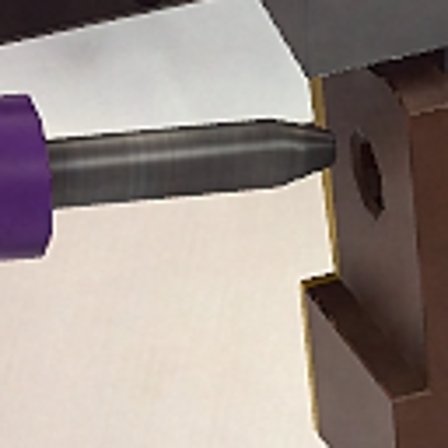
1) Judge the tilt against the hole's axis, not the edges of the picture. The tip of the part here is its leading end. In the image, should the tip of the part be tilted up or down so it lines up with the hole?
up

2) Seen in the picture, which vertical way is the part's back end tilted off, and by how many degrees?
Up, 8°

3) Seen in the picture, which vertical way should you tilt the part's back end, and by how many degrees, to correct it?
Down, 8°

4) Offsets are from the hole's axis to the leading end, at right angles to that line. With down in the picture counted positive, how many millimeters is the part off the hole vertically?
-3.3 mm
